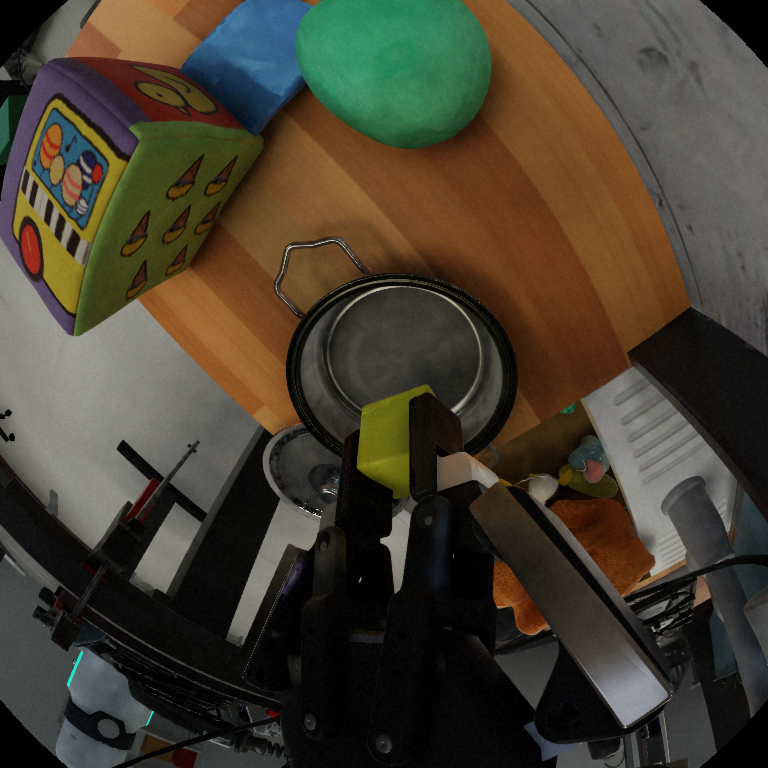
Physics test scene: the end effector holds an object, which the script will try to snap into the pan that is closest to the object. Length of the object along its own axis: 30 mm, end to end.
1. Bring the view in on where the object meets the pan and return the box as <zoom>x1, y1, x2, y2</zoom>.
<zoom>220, 180, 670, 630</zoom>
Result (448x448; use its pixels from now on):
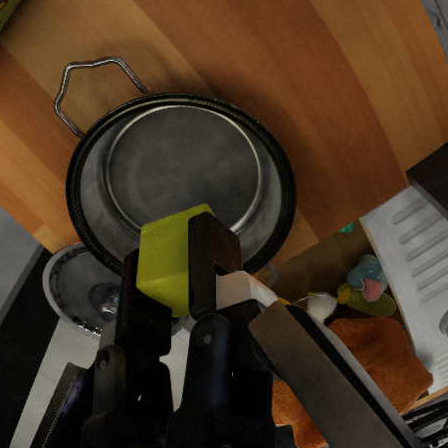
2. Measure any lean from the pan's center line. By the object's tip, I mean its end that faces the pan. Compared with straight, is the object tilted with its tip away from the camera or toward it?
It's tilted with its tip toward the camera.
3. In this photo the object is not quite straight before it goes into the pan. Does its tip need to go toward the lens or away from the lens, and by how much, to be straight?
Away from the lens, 14°
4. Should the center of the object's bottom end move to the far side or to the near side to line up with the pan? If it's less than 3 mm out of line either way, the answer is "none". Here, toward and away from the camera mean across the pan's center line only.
Near side
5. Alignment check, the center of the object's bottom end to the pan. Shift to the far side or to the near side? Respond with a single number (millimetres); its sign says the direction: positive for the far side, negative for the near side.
-6
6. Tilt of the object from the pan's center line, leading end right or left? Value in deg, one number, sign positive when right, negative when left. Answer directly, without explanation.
-5
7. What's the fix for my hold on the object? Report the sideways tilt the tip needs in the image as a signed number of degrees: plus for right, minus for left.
5°
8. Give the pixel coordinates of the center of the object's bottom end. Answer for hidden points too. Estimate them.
(189, 234)
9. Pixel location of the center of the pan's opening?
(178, 210)
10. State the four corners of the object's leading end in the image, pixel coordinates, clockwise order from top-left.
(140, 224), (206, 200), (234, 242), (174, 261)
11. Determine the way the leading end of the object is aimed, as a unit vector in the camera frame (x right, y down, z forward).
[0.04, -0.71, 0.70]
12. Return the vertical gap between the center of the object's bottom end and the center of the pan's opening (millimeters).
8 mm
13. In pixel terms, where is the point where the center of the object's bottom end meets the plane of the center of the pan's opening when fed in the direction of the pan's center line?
(189, 223)
